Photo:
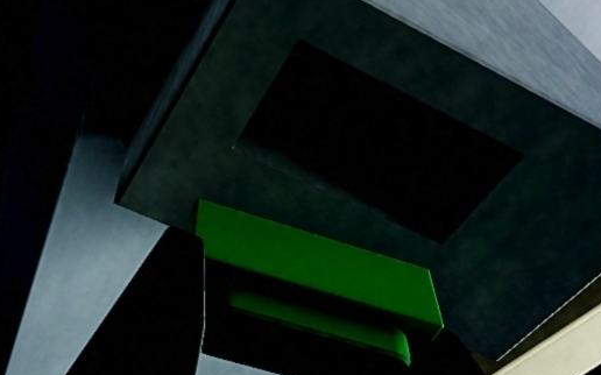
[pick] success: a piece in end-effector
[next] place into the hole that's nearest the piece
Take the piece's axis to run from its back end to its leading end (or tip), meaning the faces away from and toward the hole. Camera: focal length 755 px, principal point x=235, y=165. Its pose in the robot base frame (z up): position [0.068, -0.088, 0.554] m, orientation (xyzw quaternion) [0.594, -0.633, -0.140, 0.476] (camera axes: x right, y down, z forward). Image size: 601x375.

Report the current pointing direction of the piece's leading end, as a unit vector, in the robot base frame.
[-0.20, -0.50, -0.84]
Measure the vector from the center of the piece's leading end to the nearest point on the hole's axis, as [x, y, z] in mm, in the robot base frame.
[9.0, -8.6, 2.6]
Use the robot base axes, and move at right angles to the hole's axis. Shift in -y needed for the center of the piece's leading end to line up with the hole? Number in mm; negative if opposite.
8.6
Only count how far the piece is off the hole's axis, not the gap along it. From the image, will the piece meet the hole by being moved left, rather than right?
No
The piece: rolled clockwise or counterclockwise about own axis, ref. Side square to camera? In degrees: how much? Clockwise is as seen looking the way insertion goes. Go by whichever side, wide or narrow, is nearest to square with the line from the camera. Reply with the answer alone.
clockwise, 24°
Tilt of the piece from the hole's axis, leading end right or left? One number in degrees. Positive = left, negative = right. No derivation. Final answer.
-1
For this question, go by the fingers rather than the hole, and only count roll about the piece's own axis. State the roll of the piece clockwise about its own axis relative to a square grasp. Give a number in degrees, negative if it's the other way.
-6
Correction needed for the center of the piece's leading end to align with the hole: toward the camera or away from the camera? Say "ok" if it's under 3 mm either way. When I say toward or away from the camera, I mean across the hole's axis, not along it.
toward
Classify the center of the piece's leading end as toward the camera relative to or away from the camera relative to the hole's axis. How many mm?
away, 5.8 mm
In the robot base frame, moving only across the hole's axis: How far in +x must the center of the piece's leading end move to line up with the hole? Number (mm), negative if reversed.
9.0
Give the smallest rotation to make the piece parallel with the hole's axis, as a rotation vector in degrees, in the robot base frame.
[0, 2, -1]
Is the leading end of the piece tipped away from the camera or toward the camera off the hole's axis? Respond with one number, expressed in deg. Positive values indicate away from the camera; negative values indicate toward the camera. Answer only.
-2
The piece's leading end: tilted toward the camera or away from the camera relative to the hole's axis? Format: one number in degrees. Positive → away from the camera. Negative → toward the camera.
-2
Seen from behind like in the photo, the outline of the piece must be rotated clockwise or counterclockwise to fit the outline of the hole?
clockwise
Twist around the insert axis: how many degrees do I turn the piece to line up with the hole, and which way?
8°, clockwise
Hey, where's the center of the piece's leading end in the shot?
x=296, y=269
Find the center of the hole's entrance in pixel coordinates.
x=377, y=151
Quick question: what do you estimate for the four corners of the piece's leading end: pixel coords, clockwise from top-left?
x=196, y=195, x=433, y=268, x=382, y=332, x=162, y=269
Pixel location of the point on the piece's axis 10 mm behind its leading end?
x=298, y=337
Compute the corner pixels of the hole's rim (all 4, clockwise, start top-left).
x=298, y=38, x=528, y=156, x=442, y=244, x=227, y=147
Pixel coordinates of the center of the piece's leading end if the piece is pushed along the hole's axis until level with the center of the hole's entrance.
x=293, y=196
